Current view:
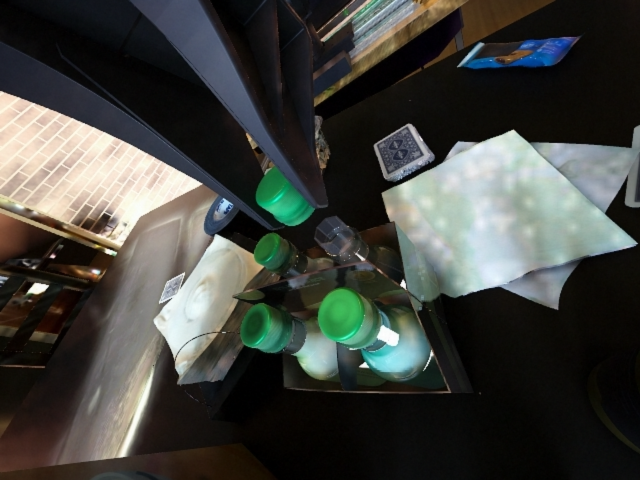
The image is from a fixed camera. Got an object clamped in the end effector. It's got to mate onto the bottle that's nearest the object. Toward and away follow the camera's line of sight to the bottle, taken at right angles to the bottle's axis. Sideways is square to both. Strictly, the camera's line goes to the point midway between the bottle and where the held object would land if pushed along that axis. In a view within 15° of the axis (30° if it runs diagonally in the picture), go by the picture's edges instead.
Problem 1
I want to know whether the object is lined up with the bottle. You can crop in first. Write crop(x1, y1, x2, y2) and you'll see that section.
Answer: crop(280, 160, 390, 270)
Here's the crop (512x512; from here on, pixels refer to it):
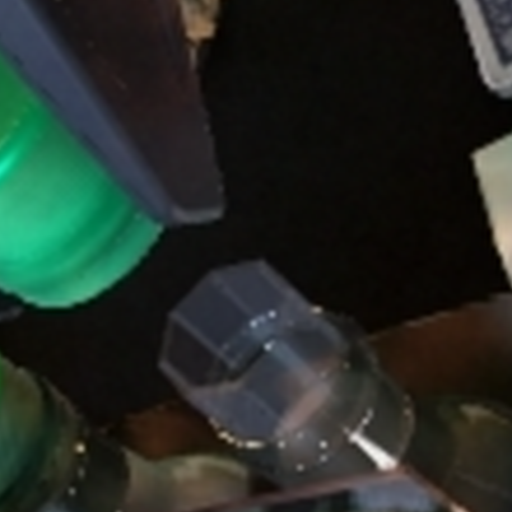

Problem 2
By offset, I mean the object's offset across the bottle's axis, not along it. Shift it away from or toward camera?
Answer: Away

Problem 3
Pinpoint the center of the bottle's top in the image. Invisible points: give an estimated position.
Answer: (223, 327)

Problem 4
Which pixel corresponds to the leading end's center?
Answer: (93, 208)

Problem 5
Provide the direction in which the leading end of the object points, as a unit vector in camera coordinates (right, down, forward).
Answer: [0.59, 0.43, 0.69]

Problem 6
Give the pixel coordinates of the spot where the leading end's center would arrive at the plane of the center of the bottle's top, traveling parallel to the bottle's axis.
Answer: (230, 333)

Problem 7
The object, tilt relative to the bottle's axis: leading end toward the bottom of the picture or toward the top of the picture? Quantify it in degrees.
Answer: Up, 2.5 deg

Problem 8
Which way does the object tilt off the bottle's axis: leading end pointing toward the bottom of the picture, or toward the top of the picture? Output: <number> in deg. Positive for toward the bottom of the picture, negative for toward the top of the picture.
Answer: -2.5

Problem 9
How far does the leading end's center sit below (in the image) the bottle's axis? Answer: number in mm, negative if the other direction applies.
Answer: 0

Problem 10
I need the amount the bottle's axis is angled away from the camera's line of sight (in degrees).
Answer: 47.4 deg
